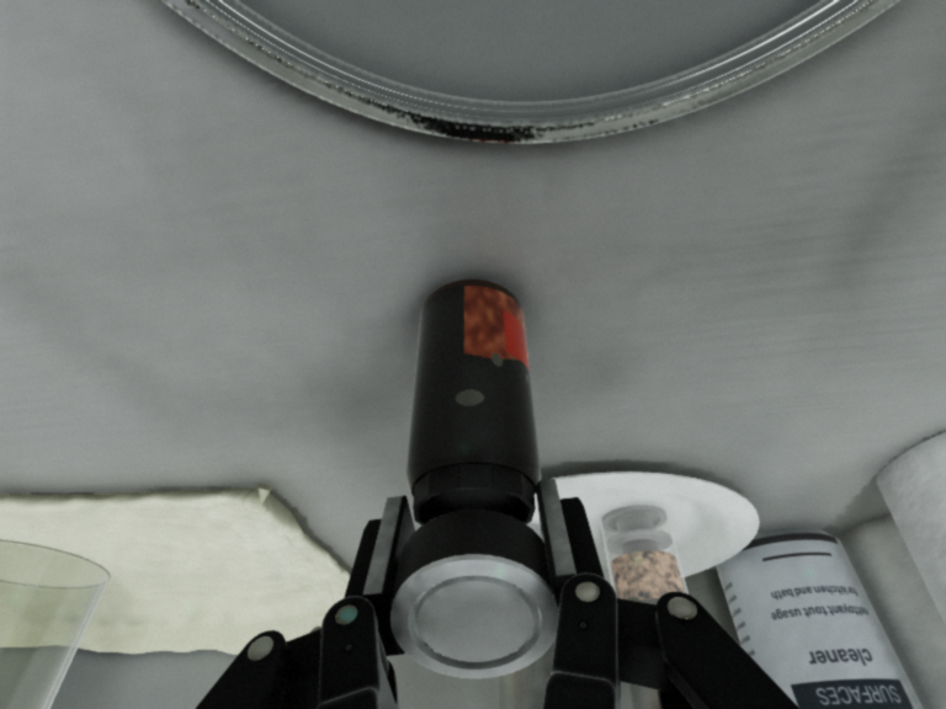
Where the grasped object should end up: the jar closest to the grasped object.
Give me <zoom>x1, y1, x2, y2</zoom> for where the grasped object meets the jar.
<zoom>360, 400, 630, 670</zoom>
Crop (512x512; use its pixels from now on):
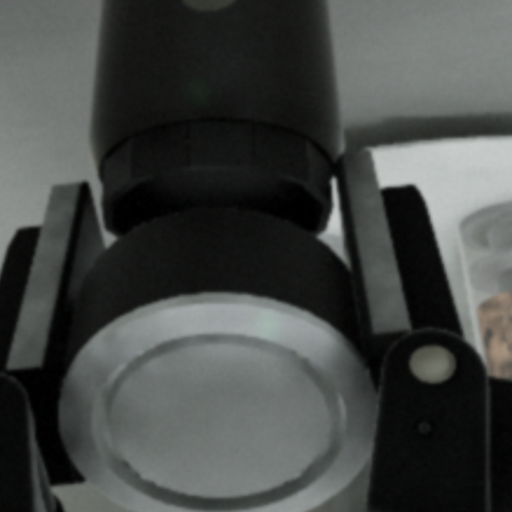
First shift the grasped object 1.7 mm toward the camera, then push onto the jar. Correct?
Not yet. Swing the grasped object's tail end 25° away from the camera, pivoting on its leading end. Then make that move, and push it straight on.
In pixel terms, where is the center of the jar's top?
(216, 217)
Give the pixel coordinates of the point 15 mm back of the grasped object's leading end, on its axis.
(219, 413)
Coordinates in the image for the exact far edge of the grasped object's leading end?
(219, 421)
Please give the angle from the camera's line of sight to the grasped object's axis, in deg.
47°
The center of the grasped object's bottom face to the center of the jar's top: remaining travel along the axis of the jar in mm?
14.6 mm
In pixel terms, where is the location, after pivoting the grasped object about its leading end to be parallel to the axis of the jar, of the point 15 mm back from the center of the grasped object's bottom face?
(220, 437)
